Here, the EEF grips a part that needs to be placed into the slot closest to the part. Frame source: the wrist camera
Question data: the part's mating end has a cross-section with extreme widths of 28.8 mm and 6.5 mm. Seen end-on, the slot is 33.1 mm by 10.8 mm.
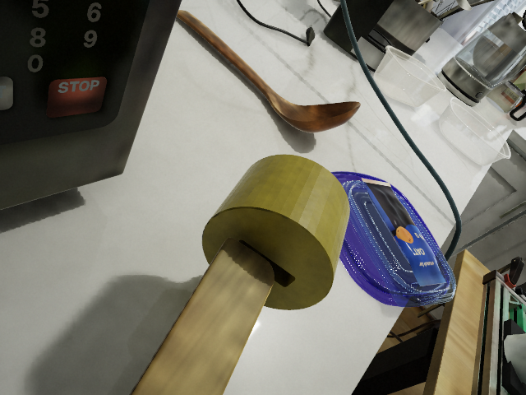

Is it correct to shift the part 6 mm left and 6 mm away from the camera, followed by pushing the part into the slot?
Not yet. That move goes the wrong way. Swing the part's rear end 3.0° away from the camera, pivoting on its leading end. Move the part 6 mm right and 6 mm away from the camera. Then push it straight in.
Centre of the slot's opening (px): x=263, y=264
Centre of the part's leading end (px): x=253, y=254
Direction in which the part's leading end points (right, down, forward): [0.34, -0.51, 0.79]
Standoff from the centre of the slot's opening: 3 mm
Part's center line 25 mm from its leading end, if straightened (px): x=231, y=296
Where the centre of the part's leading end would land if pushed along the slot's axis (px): x=255, y=250
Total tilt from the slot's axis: 3.2°
